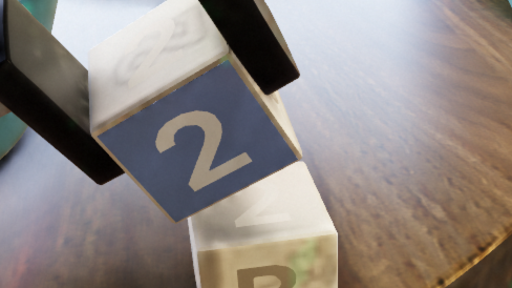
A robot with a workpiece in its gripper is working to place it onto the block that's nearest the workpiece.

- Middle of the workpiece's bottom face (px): (225,147)
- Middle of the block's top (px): (254,201)
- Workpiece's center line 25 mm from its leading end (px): (161,66)
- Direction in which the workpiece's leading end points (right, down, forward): [0.57, 0.62, 0.54]
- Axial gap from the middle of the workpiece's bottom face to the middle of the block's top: 16 mm
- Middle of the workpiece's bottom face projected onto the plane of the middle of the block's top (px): (230,208)
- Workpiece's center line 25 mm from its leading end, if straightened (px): (215,37)

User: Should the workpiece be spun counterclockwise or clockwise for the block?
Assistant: Counterclockwise

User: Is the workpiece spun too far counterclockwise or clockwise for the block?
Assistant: Clockwise

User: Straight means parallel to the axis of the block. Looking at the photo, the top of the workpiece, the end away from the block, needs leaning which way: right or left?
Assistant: right

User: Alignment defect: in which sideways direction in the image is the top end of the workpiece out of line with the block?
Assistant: Left

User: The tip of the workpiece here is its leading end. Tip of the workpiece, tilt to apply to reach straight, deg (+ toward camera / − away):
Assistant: 13°

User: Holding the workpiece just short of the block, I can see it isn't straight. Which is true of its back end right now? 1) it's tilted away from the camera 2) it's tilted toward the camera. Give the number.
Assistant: 2

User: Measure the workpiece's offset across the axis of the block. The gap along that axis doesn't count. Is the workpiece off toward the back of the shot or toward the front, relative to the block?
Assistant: Toward the front

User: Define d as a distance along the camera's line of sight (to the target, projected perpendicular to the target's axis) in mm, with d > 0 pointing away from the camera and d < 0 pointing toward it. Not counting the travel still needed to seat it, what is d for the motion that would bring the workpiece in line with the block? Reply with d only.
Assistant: 2
